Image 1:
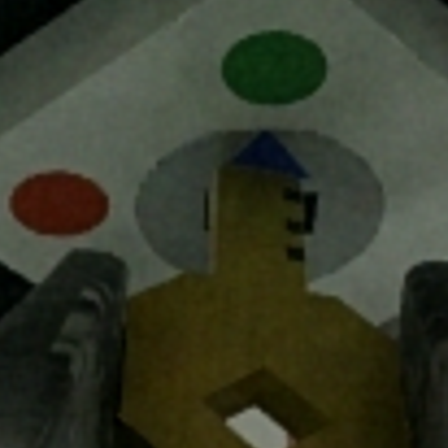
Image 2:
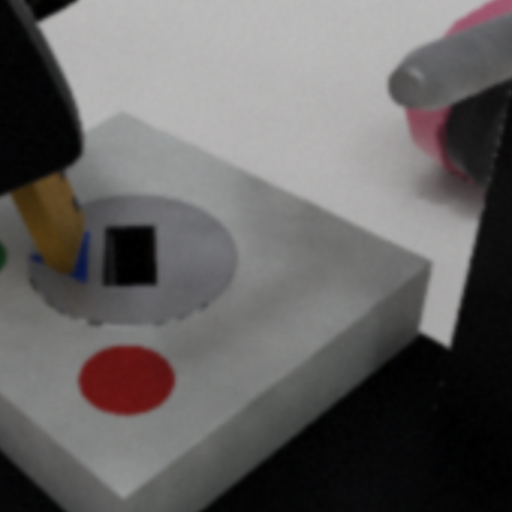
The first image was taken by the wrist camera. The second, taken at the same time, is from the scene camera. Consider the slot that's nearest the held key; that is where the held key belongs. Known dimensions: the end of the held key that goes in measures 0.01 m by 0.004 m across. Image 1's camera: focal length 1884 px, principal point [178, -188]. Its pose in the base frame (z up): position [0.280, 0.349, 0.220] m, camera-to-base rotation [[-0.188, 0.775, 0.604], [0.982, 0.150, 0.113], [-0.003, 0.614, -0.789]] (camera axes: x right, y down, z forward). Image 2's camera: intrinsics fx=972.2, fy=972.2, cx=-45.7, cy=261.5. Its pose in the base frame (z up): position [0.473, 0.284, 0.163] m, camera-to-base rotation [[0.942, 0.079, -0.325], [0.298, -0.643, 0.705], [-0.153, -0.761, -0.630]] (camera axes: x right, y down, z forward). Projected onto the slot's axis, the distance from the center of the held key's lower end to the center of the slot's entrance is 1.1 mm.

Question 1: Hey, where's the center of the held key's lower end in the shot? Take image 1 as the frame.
[255, 173]
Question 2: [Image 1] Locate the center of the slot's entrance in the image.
[260, 212]
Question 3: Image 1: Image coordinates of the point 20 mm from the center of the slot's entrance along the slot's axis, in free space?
[265, 352]
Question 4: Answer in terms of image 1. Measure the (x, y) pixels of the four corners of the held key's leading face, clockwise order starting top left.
[219, 156], [295, 169], [290, 191], [214, 177]
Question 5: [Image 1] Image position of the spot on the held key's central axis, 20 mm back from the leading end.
[257, 278]
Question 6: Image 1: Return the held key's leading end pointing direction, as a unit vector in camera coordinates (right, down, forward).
[0.02, -0.38, 0.92]
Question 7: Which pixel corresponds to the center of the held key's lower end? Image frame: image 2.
[72, 255]
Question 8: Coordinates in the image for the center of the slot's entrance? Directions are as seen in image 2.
[129, 254]
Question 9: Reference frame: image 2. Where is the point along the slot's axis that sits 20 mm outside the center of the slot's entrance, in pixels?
[123, 138]
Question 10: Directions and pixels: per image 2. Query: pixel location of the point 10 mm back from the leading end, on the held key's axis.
[48, 204]
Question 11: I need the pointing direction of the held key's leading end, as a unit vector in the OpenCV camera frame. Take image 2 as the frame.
[0.41, 0.71, 0.57]
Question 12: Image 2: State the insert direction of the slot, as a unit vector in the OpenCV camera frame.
[0.15, 0.76, 0.63]
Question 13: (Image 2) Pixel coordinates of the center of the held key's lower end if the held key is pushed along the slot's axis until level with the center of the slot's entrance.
[73, 261]
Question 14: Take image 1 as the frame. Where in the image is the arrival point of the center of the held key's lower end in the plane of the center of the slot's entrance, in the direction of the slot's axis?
[254, 166]
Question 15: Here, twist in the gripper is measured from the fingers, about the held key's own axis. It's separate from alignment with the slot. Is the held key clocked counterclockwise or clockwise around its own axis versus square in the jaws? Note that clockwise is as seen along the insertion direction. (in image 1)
Clockwise
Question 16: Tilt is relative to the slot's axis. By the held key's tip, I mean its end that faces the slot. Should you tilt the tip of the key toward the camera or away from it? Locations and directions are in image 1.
toward
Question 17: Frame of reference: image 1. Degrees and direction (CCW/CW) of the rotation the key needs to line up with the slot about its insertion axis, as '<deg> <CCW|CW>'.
9 CCW
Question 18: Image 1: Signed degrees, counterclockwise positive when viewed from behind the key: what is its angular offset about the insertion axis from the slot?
-9
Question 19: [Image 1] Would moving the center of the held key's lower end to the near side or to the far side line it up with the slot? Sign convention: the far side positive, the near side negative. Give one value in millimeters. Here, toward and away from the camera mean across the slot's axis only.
8.1
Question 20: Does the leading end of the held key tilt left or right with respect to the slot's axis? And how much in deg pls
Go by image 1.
0°
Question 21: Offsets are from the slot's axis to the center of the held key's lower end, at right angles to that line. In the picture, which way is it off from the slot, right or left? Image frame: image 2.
left
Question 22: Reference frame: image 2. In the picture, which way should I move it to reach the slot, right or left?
right
